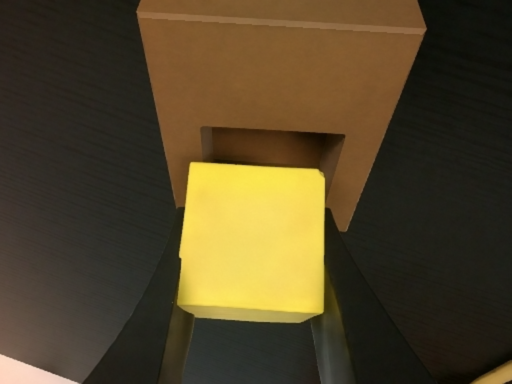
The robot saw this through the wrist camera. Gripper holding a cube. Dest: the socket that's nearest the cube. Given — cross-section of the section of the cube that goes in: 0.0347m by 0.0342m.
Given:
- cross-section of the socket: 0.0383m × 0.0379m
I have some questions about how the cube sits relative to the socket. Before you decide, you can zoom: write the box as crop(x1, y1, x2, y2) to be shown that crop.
crop(100, 80, 400, 380)
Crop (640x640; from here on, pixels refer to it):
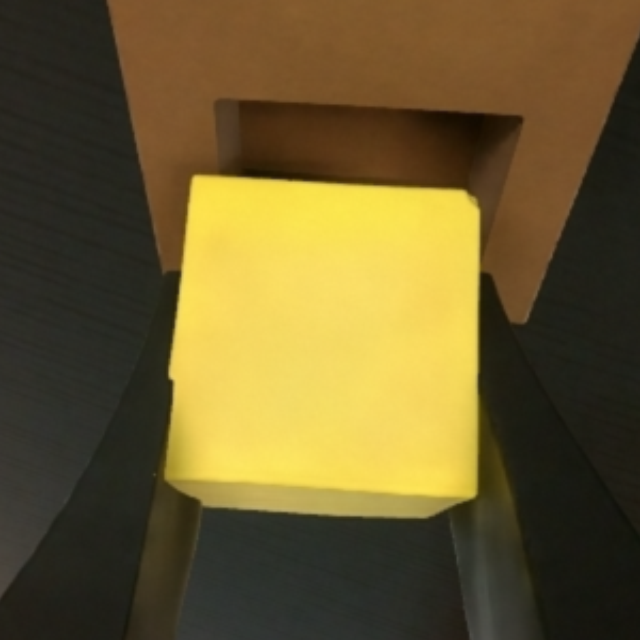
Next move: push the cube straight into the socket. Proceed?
No. Tilt the cube's rear end 16 deg towards the camera, pivoting on its leading end. Shift the cube 3.7 mm right. Then push it straight in.
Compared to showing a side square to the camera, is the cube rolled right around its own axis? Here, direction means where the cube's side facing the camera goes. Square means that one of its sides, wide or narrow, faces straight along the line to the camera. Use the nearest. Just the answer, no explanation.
Yes
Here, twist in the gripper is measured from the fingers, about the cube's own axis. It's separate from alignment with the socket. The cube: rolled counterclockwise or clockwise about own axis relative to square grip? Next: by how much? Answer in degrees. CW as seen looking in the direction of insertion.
0 deg
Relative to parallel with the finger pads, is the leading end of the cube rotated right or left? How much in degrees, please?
0 deg
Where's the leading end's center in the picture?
(329, 233)
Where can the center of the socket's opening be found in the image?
(358, 204)
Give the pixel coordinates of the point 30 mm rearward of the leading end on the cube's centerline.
(319, 459)
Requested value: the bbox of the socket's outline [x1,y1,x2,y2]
[210, 97, 525, 288]
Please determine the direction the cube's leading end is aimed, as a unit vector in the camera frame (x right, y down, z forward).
[0.04, -0.93, 0.36]
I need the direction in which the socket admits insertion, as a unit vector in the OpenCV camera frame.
[0.05, -0.80, 0.60]
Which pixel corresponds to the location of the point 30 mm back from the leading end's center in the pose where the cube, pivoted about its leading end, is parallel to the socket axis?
(317, 440)
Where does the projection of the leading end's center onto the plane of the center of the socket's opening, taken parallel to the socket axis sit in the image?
(331, 204)
